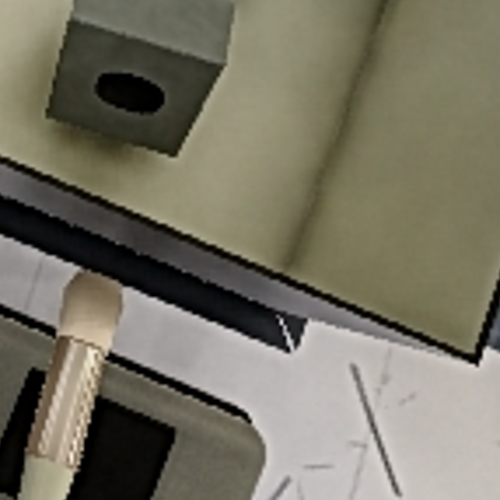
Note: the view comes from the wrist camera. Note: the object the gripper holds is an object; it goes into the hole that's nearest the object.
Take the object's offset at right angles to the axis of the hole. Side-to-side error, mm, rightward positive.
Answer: 5.4 mm
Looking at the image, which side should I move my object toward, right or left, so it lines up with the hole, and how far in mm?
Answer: Left, 5.4 mm
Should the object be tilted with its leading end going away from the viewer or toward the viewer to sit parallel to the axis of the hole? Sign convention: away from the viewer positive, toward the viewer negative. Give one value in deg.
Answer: -2
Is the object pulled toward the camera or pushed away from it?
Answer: pushed
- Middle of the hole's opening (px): (129, 93)
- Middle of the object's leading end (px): (98, 279)
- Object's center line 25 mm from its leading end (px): (76, 365)
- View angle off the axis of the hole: 45 degrees
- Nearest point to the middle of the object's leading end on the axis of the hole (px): (81, 263)
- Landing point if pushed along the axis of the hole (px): (142, 110)
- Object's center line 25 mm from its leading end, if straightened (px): (76, 367)
